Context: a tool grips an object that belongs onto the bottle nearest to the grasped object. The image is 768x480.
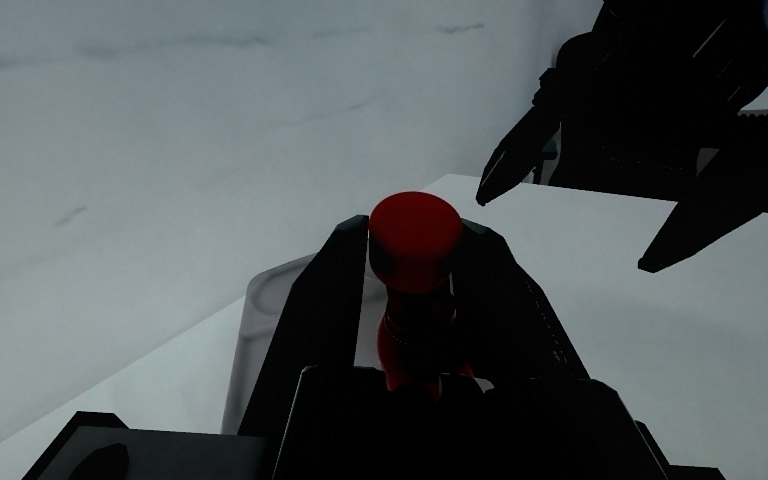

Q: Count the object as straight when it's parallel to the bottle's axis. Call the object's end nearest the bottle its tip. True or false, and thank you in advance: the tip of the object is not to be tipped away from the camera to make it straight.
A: True

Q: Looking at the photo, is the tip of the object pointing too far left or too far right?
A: It's pointing too far left.

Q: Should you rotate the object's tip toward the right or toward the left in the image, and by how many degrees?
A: Toward the right, 10°

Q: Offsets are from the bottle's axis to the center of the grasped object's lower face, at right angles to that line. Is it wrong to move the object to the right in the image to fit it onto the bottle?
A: No

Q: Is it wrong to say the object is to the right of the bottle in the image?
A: Yes

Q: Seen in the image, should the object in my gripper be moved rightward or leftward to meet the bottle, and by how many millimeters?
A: Rightward, 2 mm
